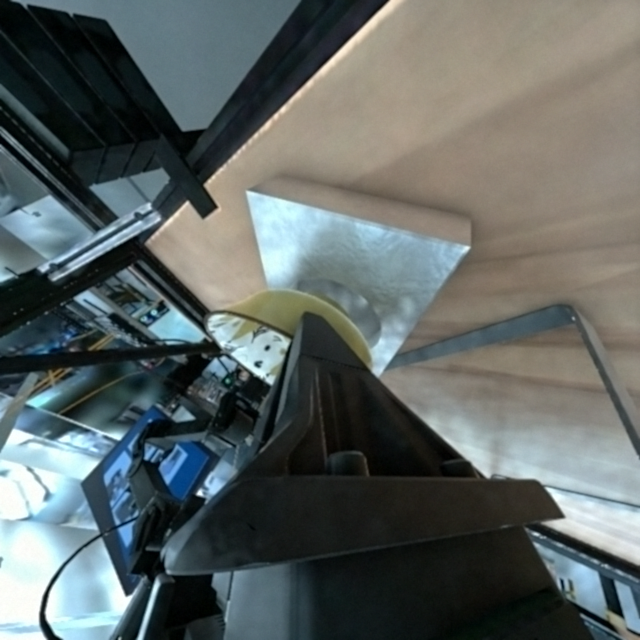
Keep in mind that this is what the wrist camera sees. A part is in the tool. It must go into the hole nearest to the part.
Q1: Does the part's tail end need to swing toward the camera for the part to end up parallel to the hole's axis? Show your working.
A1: Leading end at (322, 315)
10 mm back along its center line: (317, 324)
If it were straight, that would be at (317, 324)
The difference has a component of 0.4 px away from the camera
At about 0.7 px/mm, that's 0.4 / 0.7 = 0.6 mm
Its tail end leans asin(0.6 / 10) = 3° that way, so its leading end points toward the camera
=> Yes
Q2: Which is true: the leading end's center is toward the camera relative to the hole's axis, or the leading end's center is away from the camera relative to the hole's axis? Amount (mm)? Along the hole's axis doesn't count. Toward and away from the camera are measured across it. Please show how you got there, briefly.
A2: Leading end at (322, 315), hole at (329, 320)
Gap along the axis ≈ 4.2 mm
Pushed straight in, it lands at (324, 311)
Its miss has a component of 4.8 px toward the camera
Scale that way ≈ 0.71 px/mm
Offset = 4.8 / 0.71 = 6.8 mm
=> Toward, 6.8 mm
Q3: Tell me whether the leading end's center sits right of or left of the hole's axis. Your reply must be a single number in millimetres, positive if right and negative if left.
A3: -7.3
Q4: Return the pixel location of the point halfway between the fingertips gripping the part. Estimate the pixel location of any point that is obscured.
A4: (313, 322)
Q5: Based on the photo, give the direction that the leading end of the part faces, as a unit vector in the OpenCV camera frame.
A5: [0.44, -0.73, 0.52]
